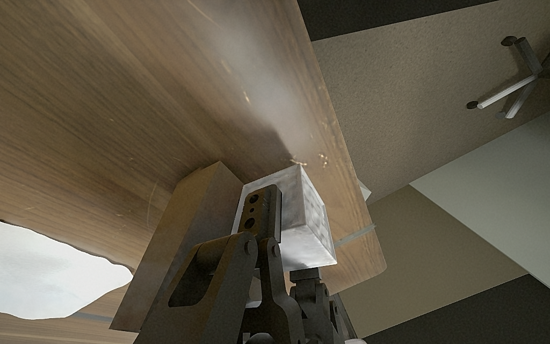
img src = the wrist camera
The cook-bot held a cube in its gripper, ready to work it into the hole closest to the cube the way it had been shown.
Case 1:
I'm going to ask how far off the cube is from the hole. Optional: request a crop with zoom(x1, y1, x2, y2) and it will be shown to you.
zoom(170, 130, 360, 320)
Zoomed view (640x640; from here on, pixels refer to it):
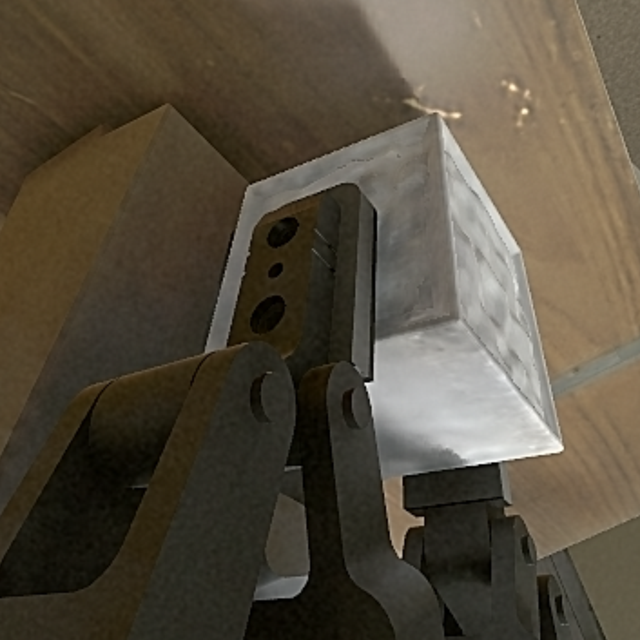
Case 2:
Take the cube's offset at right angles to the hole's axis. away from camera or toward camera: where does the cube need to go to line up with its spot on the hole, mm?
away from camera, 9 mm
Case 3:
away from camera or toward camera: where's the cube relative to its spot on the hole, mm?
toward camera, 9 mm
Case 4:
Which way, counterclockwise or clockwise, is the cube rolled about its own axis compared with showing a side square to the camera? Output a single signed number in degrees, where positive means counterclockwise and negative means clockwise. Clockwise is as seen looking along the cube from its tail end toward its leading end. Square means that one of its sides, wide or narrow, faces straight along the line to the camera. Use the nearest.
-36
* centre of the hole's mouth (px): (278, 369)
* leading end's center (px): (292, 331)
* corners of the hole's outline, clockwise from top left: (232, 229), (341, 327), (326, 517), (176, 437)
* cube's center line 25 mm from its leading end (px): (384, 307)
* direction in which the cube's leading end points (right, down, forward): [-0.86, 0.34, 0.37]
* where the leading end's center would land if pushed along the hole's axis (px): (252, 342)
